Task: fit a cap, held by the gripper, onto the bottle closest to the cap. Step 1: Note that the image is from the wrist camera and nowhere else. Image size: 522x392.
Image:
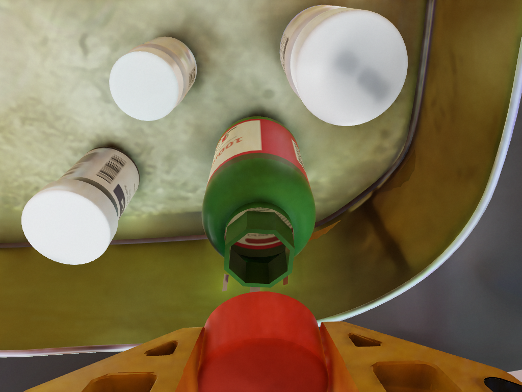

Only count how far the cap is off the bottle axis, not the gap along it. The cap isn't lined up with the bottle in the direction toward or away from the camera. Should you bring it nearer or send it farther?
Nearer
